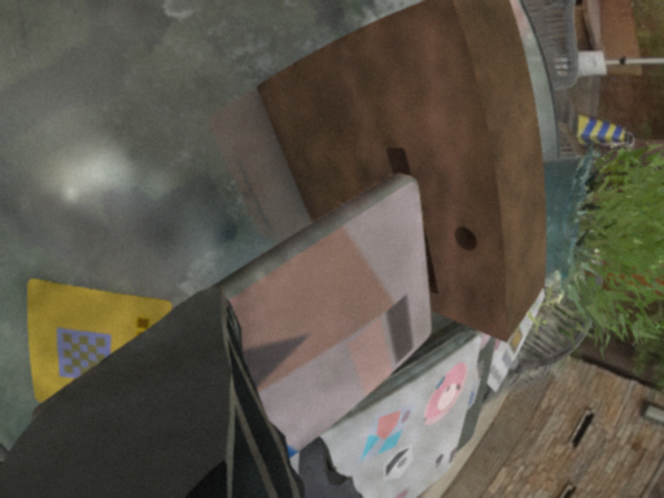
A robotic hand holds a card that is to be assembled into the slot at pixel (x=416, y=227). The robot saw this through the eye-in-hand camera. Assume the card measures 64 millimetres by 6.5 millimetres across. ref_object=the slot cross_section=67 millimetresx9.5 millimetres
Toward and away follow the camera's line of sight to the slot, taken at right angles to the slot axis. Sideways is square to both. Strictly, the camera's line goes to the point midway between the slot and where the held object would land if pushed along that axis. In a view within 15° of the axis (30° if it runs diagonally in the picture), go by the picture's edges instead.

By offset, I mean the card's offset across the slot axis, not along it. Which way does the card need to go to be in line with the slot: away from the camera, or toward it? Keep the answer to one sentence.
It needs to go away from the camera.
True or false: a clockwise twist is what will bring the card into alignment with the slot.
False
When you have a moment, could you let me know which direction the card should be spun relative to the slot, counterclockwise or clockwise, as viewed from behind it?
Counterclockwise
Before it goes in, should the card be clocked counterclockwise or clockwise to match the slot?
counterclockwise
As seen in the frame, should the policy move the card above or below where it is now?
Above
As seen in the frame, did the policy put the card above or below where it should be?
Below
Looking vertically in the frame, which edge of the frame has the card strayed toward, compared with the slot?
The bottom edge
